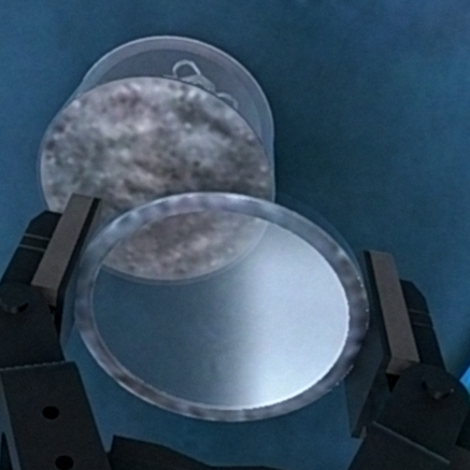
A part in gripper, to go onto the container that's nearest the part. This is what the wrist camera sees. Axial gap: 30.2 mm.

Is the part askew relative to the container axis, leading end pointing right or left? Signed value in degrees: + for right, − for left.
-1
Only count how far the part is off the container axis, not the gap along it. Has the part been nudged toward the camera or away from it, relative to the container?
Away from it
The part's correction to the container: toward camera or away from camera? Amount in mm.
Toward camera, 5.1 mm.
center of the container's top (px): (153, 185)
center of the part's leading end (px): (218, 299)
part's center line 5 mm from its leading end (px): (216, 315)
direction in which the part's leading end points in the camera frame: [0.15, -0.51, 0.84]
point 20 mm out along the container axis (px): (139, 231)
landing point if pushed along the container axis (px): (230, 221)
